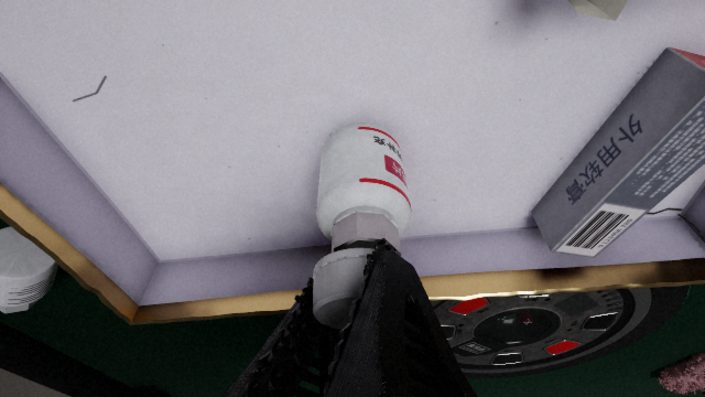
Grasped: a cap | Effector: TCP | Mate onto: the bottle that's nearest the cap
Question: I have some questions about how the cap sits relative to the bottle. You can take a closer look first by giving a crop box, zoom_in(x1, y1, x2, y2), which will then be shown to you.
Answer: zoom_in(270, 200, 410, 340)
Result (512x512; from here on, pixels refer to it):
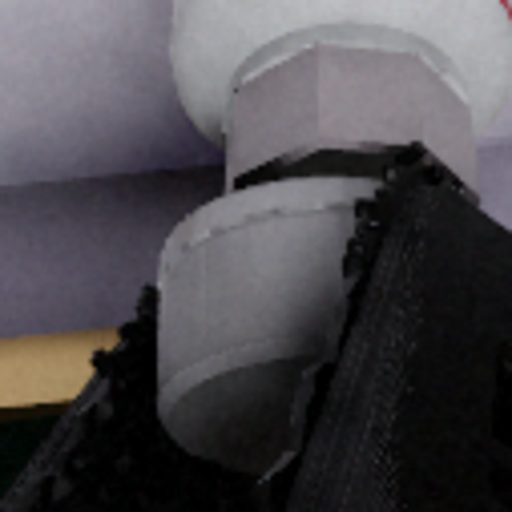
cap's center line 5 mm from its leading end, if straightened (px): (324, 307)
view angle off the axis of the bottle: 54 degrees
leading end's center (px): (323, 260)

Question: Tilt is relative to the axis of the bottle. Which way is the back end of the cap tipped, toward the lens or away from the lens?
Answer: Away from the lens
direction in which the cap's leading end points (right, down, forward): [-0.02, -0.77, 0.64]
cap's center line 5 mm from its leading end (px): (325, 310)
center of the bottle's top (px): (350, 219)
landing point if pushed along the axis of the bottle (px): (322, 231)
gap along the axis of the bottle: 3.2 mm
